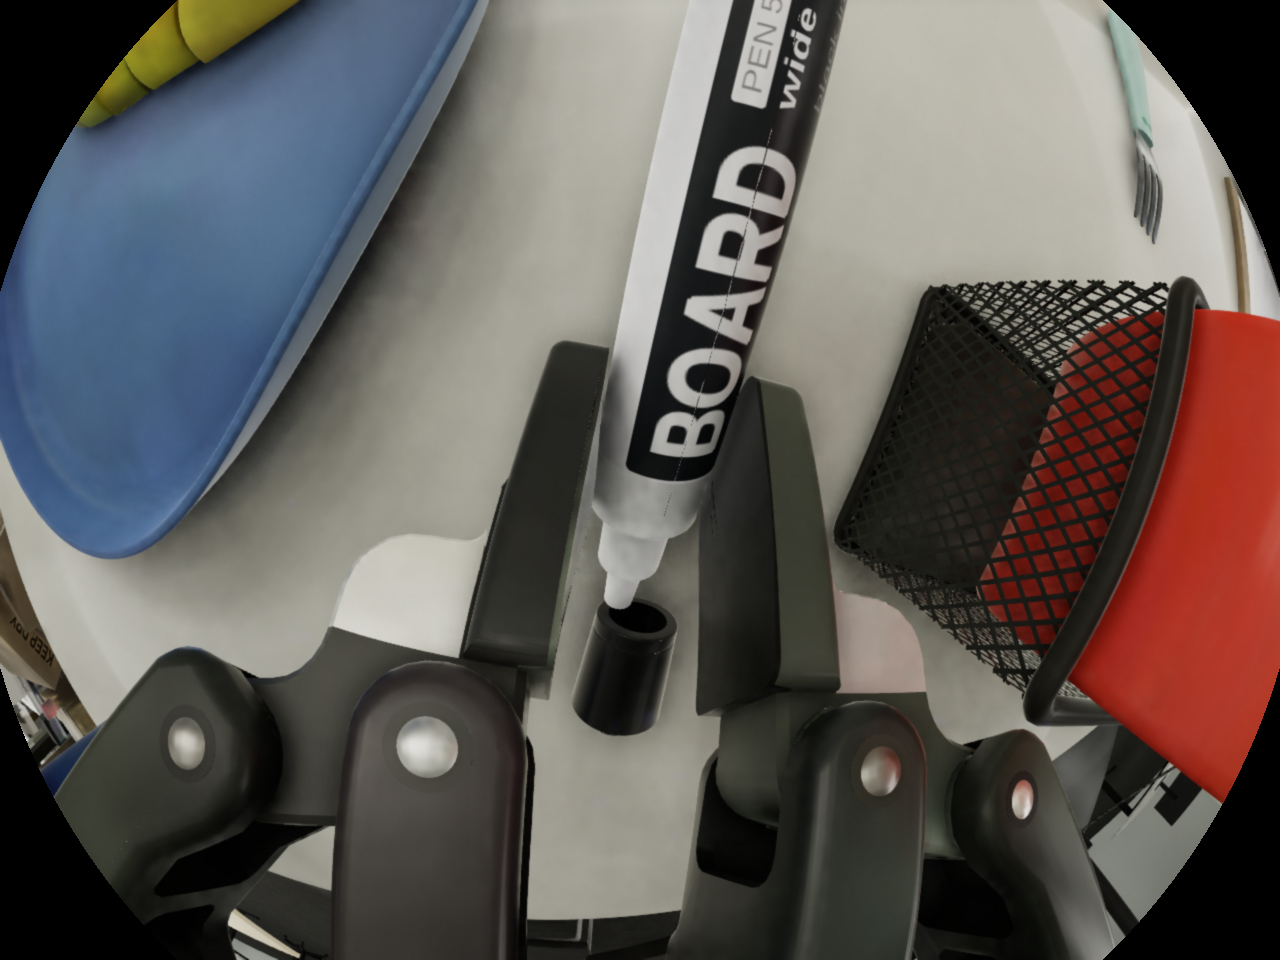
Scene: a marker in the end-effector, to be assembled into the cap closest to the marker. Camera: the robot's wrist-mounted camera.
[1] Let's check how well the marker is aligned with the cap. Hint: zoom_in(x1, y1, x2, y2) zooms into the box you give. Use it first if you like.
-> zoom_in(460, 440, 700, 680)
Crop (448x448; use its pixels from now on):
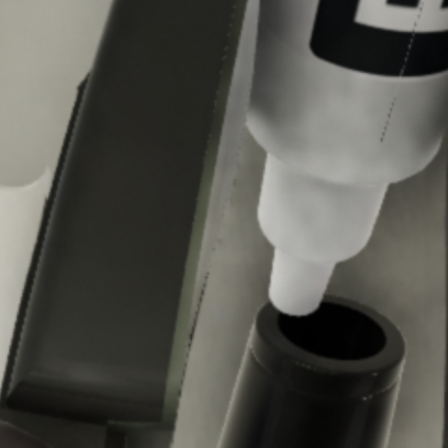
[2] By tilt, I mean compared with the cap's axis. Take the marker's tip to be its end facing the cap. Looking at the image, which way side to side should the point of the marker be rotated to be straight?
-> Right
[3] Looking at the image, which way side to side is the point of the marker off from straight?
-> Left
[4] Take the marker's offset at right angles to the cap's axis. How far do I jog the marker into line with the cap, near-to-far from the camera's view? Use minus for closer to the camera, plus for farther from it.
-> -1.6 mm
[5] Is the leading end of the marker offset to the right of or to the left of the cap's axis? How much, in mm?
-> 4.4 mm left
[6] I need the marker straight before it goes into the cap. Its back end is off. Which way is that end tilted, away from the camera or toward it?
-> Toward the camera.
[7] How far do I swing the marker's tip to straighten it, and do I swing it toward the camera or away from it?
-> 22°, toward the camera
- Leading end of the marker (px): (293, 301)
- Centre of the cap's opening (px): (332, 329)
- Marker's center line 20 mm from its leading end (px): (331, 155)
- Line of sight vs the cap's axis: 60°
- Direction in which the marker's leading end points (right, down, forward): [-0.19, 0.79, 0.58]
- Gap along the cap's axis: 1.3 mm
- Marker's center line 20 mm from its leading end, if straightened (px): (334, 114)
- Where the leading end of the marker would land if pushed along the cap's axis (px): (291, 311)
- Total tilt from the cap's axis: 22°
